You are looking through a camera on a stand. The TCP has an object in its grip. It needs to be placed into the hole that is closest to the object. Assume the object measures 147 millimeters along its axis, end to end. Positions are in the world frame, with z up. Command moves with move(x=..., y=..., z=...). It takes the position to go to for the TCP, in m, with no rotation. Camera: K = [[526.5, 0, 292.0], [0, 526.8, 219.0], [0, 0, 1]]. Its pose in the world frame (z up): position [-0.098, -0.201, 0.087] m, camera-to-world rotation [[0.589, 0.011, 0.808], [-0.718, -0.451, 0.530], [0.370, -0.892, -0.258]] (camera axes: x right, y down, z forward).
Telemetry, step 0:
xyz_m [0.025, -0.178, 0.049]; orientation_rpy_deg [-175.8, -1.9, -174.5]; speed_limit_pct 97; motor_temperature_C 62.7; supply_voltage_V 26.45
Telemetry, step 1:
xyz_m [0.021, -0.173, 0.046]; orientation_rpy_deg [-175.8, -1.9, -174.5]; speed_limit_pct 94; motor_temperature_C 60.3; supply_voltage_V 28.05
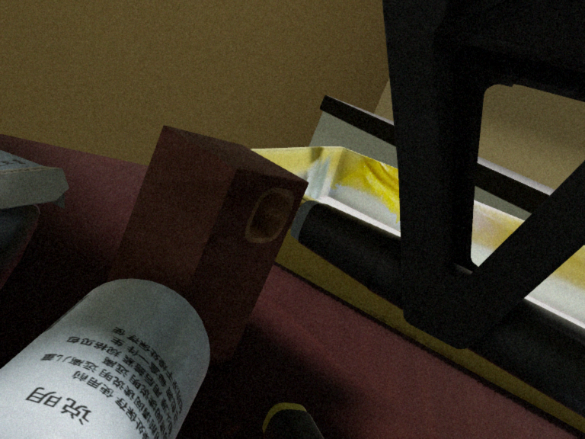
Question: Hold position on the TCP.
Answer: move(x=0.021, y=-0.173, z=0.046)

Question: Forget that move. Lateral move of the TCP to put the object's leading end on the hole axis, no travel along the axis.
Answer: move(x=0.021, y=-0.173, z=0.041)
